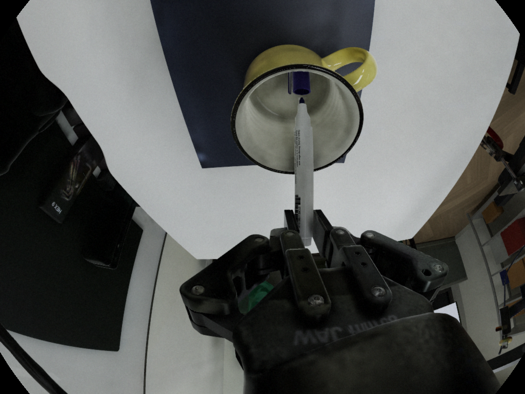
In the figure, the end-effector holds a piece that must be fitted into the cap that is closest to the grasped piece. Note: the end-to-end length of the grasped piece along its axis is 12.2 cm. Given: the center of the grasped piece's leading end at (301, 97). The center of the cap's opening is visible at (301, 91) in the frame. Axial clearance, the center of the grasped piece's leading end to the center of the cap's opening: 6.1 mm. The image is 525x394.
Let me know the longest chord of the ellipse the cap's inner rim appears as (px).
15 px
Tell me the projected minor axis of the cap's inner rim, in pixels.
6 px
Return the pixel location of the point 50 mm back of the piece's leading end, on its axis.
(303, 153)
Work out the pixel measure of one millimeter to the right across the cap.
1.2
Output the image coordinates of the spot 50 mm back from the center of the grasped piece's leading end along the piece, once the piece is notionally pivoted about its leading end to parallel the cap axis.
(302, 154)
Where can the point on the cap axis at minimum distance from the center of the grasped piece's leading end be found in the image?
(302, 98)
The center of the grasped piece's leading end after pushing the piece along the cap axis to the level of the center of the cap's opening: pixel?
(301, 91)
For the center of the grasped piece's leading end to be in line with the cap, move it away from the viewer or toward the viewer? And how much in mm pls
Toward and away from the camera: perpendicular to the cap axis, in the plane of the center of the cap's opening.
Can't tell exactly from this view: somewhere between 1.0 mm toward and 9.0 mm away. I'd look again from closer, or from another side.
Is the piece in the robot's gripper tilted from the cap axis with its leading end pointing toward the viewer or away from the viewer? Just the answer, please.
away
